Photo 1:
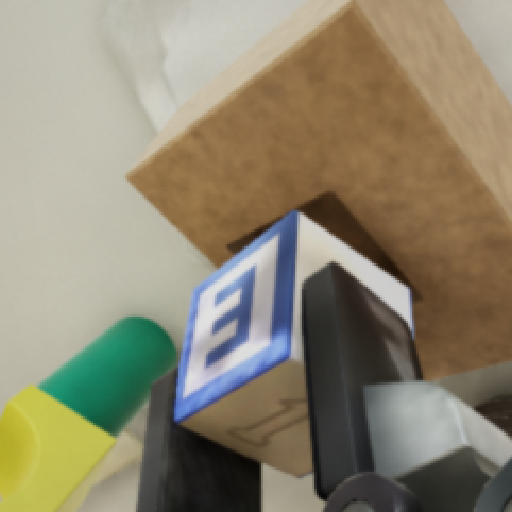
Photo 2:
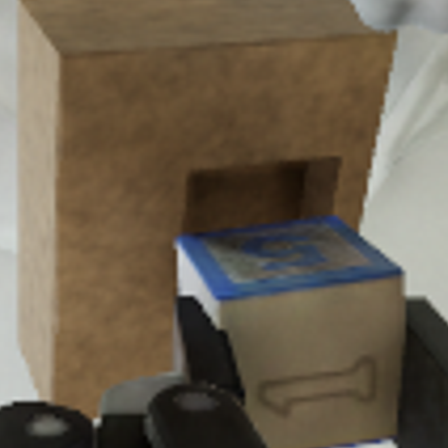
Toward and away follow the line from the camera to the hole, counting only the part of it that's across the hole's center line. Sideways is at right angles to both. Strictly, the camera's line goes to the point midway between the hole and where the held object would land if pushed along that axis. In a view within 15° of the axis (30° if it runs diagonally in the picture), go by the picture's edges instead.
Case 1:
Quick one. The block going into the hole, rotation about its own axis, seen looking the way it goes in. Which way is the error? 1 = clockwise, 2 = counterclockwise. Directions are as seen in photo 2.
2

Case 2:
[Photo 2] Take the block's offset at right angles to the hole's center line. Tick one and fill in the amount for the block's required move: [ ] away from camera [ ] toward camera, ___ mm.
Toward camera, 2.0 mm

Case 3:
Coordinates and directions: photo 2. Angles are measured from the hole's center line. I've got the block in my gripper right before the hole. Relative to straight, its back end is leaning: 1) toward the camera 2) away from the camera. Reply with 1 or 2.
1

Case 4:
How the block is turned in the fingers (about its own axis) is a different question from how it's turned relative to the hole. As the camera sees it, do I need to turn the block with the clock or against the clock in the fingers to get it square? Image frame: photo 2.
with

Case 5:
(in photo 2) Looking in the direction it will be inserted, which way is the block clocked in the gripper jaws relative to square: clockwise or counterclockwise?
Counterclockwise

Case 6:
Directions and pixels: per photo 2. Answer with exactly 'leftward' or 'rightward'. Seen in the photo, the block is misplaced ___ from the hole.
leftward
